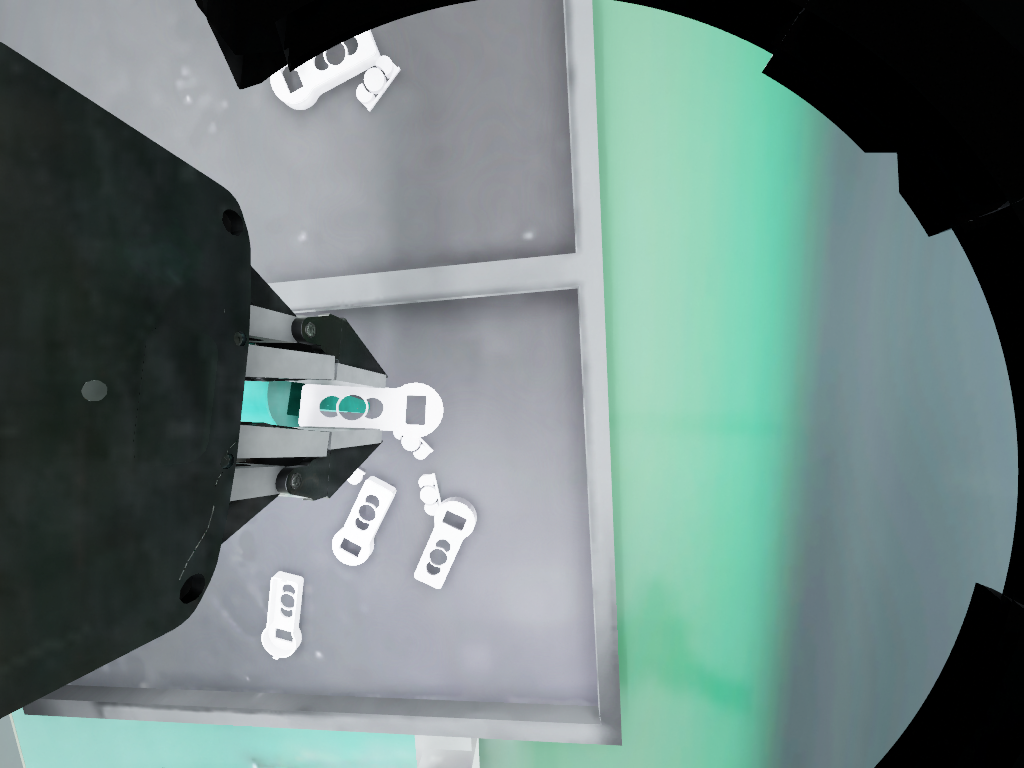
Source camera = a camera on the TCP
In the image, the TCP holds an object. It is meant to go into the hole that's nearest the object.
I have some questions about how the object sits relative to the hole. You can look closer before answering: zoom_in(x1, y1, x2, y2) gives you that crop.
zoom_in(210, 330, 440, 560)
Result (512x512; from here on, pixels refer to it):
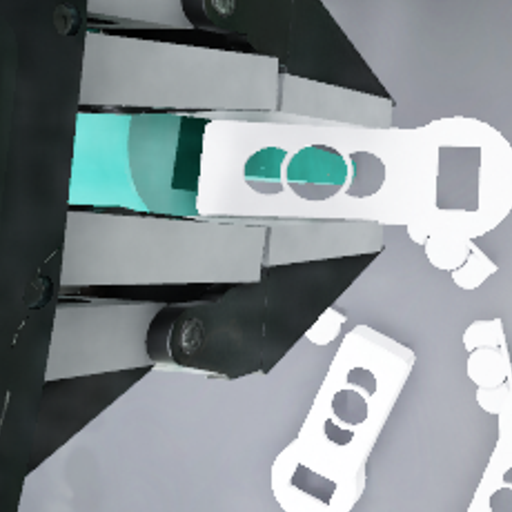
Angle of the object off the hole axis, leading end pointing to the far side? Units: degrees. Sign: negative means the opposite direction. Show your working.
If it were straight, the object would be seen about 54° from end-on
It's seen about 77° from end-on
Its rear end leans 77 - 54 = 23° to the far side, so its leading end points to the near side
So: -23
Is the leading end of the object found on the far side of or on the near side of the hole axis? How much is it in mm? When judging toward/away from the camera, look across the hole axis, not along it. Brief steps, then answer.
Leading end at (205, 169), hole at (193, 140)
Gap along the axis ≈ 3.2 mm
Pushed straight in, it lands at (190, 168)
Its miss has a component of 1.1 px to the near side
Scale that way ≈ 3.64 px/mm
Offset = 1.1 / 3.64 = 0.3 mm
So: 0.3 mm to the near side
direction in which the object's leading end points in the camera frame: [-0.96, -0.06, -0.26]
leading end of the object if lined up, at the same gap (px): (209, 140)
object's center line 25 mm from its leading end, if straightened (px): (331, 175)
